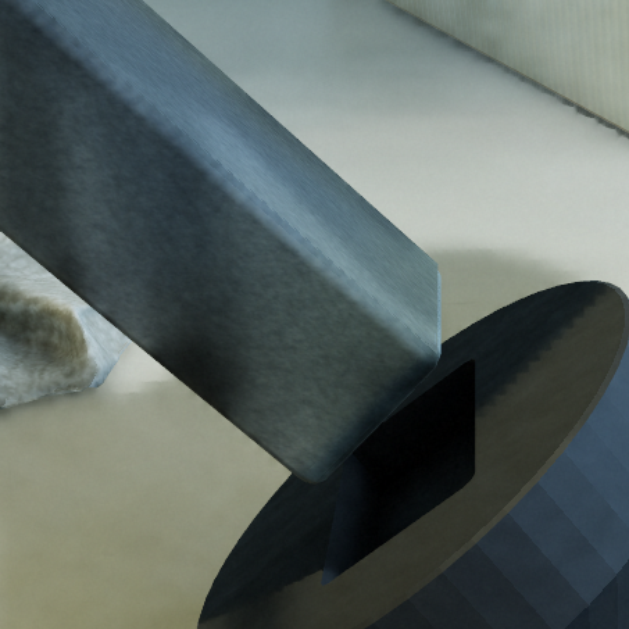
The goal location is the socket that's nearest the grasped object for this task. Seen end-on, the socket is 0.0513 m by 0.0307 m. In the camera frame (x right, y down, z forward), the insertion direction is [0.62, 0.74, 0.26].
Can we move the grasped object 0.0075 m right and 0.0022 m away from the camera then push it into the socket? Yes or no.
No. That move goes the wrong way. Tilt the grasped object's rear end 8° right and 3° towards the camera, pivoting on its leading end. Move the grasped object 0.0075 m left and 0.0022 m away from the camera. Then push it straight in.

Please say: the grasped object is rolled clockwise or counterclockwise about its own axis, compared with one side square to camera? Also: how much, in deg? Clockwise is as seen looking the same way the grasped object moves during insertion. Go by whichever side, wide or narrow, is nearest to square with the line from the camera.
clockwise, 17°

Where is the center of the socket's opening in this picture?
(403, 462)

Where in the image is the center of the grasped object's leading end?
(387, 376)

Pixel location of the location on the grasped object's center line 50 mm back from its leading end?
(153, 174)

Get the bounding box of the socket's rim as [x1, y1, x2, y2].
[319, 355, 475, 589]

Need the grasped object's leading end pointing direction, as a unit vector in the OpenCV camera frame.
[0.73, 0.64, 0.22]

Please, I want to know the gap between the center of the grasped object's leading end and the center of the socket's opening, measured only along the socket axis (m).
0.0138 m

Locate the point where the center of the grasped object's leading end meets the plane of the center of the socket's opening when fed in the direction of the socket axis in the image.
(439, 436)

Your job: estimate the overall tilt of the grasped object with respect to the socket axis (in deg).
8°
